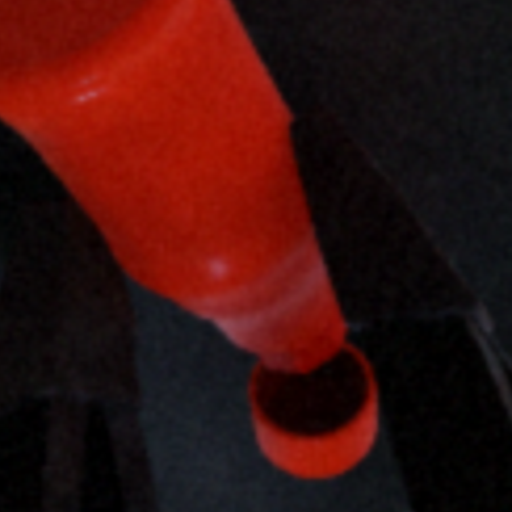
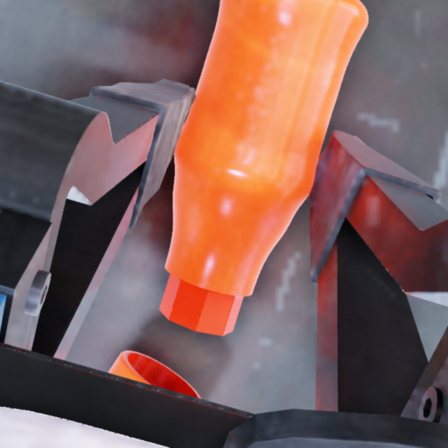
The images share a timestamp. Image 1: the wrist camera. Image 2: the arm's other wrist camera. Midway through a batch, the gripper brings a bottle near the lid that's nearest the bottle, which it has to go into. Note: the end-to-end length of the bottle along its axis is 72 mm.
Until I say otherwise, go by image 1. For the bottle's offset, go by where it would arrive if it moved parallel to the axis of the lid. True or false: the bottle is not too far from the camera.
False

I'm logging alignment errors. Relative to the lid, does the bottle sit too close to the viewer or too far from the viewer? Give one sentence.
It sits too far from the viewer.

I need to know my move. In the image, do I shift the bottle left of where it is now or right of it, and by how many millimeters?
Right of it, 0.6 mm

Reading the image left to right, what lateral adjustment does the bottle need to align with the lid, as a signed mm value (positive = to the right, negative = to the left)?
+0.6 mm

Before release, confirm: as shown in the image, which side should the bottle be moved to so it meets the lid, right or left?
Right

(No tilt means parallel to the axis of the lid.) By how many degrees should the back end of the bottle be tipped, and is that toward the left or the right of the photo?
16°, toward the right.

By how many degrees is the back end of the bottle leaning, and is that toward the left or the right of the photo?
16°, toward the left.

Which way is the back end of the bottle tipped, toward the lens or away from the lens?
Toward the lens

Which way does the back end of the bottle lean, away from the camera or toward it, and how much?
Toward the camera, 3 degrees.
